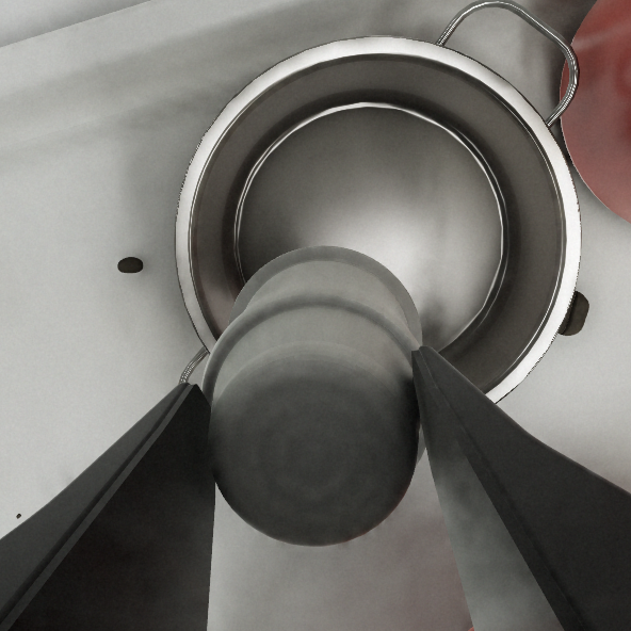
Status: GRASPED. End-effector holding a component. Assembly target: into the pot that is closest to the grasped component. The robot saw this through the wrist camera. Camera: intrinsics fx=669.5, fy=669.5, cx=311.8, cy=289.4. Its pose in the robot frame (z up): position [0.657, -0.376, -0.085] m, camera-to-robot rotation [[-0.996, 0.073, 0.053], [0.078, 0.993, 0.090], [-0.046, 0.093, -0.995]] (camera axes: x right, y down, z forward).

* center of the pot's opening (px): (374, 244)
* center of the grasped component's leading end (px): (324, 341)
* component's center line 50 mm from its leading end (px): (316, 407)
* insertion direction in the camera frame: [0.05, -0.09, 0.99]
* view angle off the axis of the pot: 3 deg
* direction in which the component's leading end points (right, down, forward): [0.04, -0.14, 0.99]

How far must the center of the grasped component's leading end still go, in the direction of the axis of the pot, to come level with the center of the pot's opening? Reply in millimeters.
Hard to tell when looking along the axis: roughly 0 to 11 mm. A look from the side would help.
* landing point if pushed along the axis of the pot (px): (324, 339)
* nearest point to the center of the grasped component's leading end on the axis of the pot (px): (375, 245)
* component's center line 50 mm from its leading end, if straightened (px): (315, 393)

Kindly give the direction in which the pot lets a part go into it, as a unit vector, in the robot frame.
[0.00, 0.00, -1.00]

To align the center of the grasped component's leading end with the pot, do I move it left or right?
right

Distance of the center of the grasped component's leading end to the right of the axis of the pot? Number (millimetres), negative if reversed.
-12.1

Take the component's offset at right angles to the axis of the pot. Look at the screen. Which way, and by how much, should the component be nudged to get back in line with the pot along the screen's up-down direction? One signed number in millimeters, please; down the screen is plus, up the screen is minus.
-23.2 mm

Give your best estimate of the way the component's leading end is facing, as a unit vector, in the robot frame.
[0.00, -0.05, -1.00]

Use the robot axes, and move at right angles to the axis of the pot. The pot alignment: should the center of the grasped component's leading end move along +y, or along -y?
-y

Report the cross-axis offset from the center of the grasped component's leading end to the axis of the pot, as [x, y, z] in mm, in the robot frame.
[-13.9, -22.2, 0.0]

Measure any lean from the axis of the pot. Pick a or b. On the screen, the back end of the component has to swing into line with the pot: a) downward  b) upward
b

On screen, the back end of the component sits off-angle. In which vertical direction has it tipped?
Down

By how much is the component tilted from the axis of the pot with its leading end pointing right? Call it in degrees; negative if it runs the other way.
0
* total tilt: 3 deg
